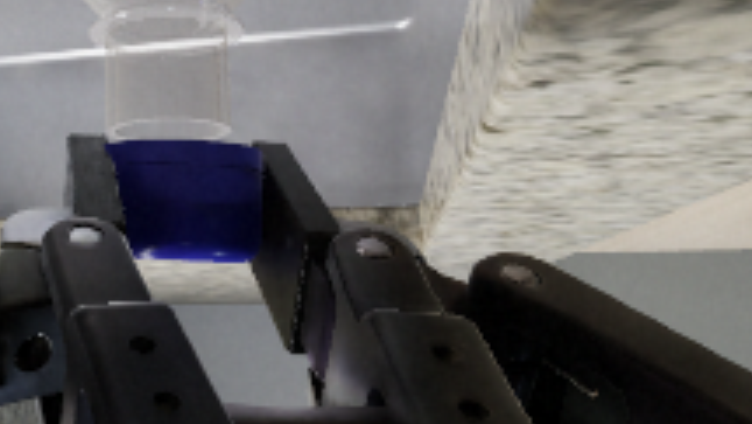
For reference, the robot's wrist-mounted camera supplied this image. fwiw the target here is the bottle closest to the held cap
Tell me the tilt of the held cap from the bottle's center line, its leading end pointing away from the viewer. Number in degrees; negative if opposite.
-4
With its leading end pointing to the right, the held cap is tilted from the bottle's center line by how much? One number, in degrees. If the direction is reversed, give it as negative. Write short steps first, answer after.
Leading end at (180, 149)
10 mm back along its center line: (179, 204)
If it were straight, that would be at (181, 203)
The difference has a component of 2.1 px to the left
At about 5.52 px/mm, that's 2.1 / 5.52 = 0.4 mm
Its back end leans asin(0.4 / 10) = 2° that way, so its leading end points to the right
So: +2
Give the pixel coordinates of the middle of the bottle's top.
(168, 131)
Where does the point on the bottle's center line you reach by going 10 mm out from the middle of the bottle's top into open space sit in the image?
(169, 181)
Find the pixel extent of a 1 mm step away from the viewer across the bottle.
1.0
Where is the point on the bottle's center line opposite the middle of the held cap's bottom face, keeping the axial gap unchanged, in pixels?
(169, 162)
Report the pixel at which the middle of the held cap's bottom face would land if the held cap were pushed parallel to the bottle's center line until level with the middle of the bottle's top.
(179, 116)
